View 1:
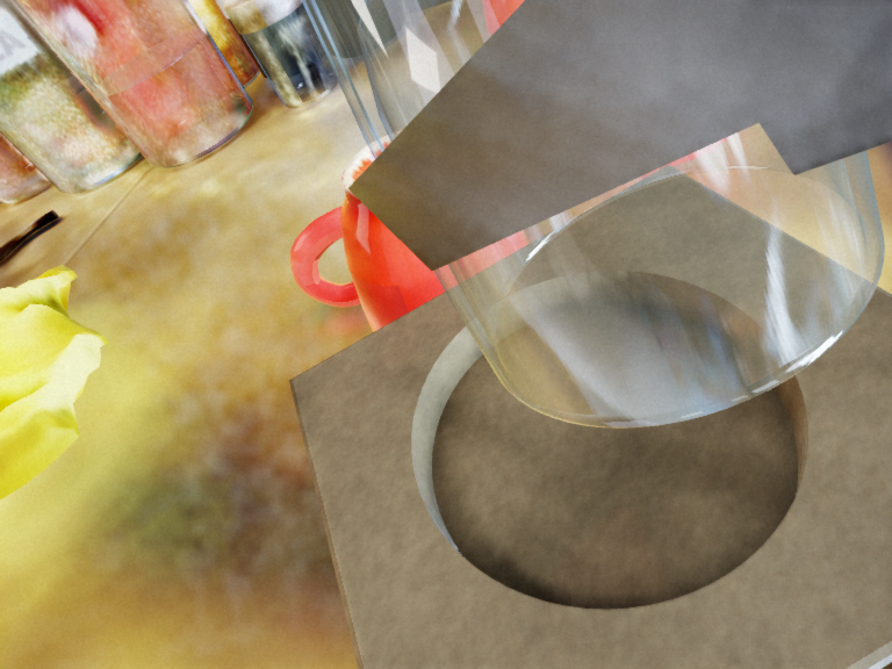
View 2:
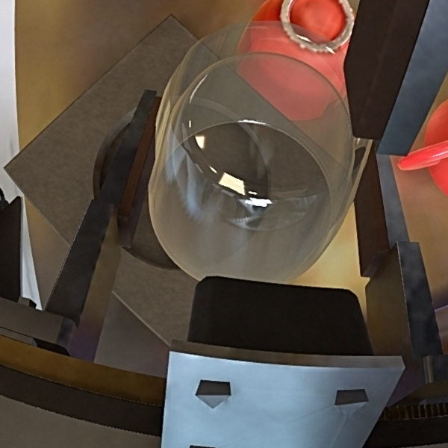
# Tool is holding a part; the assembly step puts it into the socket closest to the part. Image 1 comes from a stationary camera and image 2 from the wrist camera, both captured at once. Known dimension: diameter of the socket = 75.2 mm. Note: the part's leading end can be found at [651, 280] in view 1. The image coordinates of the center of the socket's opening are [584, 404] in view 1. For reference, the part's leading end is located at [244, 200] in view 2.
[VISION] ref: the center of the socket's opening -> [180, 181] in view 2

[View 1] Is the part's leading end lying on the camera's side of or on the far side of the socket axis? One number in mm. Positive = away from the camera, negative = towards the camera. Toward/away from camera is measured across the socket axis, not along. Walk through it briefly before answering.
Bottom at [651, 280], socket at [584, 404]
Gap along the axis ≈ 9.9 mm
Pushed straight in, it lands at [653, 312]
Its miss has a component of 81.8 px away from the camera
Scale that way ≈ 3.85 px/mm
Offset = 81.8 / 3.85 = 21.2 mm
So: 21.2
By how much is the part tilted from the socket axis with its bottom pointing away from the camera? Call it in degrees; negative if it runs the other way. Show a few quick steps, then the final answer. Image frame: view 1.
If it were straight, the part would be seen about 44° from end-on
It's seen about 51° from end-on
Its rear end leans 51 - 44 = 7° away from the camera, so its bottom points towards the camera
So: -7
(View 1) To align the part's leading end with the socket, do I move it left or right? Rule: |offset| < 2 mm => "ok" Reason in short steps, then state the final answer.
Bottom at [651, 280], socket at [584, 404]
Gap along the axis ≈ 9.9 mm
Pushed straight in, it lands at [653, 312]
Its miss has a component of 83.8 px right
Scale that way ≈ 5.01 px/mm
Offset = 83.8 / 5.01 = 16.7 mm
So: left
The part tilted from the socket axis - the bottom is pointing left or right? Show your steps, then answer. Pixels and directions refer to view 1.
Bottom at [651, 280]
20 mm back along its center line: [618, 201]
If it were straight, that would be at [644, 202]
The difference has a component of 24.9 px left
At about 5.93 px/mm, that's 24.9 / 5.93 = 4.2 mm
Its rear end leans asin(4.2 / 20) = 12° that way, so its bottom points right
So: right
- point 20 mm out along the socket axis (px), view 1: [567, 344]
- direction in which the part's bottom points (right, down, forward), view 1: [0.51, 0.67, 0.54]
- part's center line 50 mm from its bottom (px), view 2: [259, 148]
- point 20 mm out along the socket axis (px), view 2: [176, 175]
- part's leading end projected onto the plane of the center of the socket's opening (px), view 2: [242, 202]
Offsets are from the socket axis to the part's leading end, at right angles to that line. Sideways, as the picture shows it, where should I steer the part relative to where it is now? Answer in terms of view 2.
Further left
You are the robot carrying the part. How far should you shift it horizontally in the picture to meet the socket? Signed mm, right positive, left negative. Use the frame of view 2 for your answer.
-25.8 mm
